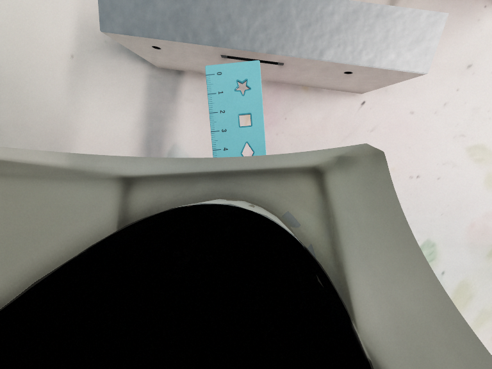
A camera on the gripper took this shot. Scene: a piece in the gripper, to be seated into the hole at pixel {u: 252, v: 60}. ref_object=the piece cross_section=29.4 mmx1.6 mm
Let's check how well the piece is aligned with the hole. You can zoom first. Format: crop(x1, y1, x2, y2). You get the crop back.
crop(120, 30, 340, 250)
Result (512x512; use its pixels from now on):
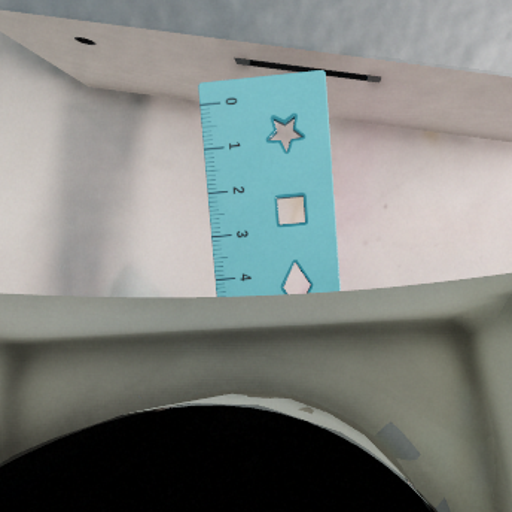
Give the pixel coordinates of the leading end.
(261, 77)
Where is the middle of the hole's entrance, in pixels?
(308, 70)
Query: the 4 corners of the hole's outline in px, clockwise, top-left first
(247, 59), (368, 75), (366, 80), (249, 65)
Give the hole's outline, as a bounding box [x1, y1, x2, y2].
[247, 59, 368, 80]
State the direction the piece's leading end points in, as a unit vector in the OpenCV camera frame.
[-0.08, -1.00, -0.06]
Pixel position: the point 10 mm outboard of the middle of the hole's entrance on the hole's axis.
(303, 111)
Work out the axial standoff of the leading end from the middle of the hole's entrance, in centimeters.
0.84
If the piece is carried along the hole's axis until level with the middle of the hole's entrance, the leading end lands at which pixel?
(265, 35)
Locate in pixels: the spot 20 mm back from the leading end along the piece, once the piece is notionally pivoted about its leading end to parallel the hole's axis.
(252, 170)
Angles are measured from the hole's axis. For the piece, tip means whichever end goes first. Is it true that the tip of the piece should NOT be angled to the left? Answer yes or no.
yes
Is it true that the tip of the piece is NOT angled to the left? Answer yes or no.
no
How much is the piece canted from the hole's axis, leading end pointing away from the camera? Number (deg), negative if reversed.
14
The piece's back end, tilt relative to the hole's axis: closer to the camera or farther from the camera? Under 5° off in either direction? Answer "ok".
closer
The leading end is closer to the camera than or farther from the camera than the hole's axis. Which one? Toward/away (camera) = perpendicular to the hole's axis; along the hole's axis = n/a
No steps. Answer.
closer
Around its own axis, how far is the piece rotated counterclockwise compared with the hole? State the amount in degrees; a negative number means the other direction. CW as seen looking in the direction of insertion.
0
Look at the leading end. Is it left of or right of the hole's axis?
left
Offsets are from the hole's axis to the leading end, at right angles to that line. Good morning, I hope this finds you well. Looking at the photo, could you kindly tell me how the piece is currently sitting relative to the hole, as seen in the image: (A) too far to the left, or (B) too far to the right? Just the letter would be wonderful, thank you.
A
